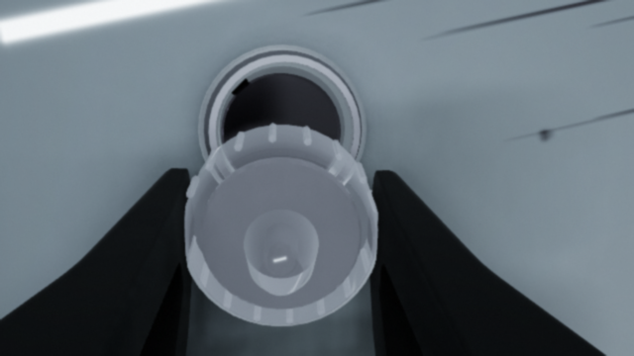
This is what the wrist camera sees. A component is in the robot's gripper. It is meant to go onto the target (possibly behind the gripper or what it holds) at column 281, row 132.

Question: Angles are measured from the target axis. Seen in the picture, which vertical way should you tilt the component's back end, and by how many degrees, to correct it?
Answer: Up, 11°

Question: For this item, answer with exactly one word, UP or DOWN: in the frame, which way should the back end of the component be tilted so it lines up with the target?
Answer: UP

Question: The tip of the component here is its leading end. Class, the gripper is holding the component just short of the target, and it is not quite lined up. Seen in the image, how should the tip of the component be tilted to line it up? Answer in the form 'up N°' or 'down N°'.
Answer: down 11°

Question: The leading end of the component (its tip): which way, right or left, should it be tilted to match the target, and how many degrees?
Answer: Left, 3°

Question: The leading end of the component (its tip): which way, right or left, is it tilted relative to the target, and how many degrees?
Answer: Right, 3°

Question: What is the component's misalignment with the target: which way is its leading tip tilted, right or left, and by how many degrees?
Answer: Right, 3 degrees

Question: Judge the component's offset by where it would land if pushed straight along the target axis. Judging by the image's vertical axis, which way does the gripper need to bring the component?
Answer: Up

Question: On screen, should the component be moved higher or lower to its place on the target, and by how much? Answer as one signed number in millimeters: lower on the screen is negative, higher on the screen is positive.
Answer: +13.0 mm
